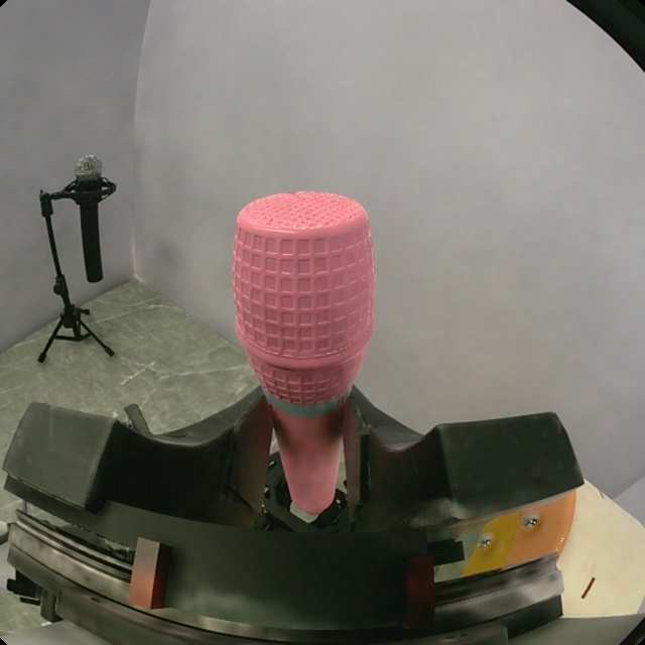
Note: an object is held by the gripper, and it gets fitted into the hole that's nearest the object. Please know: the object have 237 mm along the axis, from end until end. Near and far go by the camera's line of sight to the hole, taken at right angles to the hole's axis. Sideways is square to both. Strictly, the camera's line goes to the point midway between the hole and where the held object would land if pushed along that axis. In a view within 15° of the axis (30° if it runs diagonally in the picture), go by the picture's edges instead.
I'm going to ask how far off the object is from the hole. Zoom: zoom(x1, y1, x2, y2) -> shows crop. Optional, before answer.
zoom(240, 470, 350, 580)
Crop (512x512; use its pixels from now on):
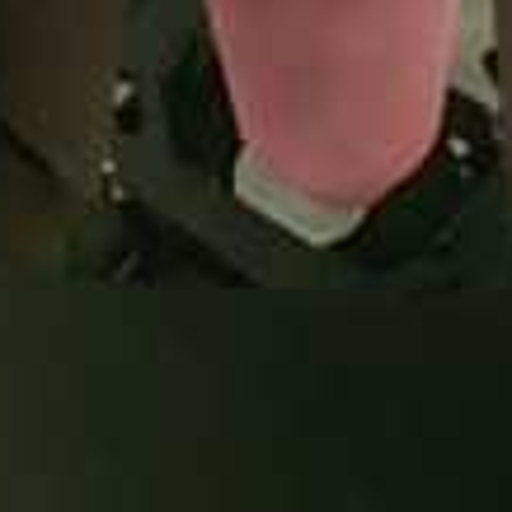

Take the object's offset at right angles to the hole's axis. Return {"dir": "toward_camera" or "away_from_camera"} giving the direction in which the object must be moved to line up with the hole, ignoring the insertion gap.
{"dir": "away_from_camera"}

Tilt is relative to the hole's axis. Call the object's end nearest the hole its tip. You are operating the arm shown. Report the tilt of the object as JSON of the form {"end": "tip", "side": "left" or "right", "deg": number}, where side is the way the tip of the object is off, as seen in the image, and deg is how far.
{"end": "tip", "side": "right", "deg": 10}

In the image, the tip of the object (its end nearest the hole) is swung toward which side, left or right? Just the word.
right

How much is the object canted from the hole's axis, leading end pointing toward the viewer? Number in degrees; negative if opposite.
-6

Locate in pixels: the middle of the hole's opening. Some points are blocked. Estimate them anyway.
[304, 178]

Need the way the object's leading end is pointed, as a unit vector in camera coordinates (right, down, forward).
[-0.01, 0.78, 0.63]

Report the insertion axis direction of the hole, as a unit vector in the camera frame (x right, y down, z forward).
[-0.22, 0.77, 0.61]

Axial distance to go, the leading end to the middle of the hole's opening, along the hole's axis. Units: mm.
Can't tell exactly from this far: roughly 12 to 43 mm. A closer look would help.

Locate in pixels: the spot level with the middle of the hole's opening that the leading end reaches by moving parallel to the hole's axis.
[316, 210]
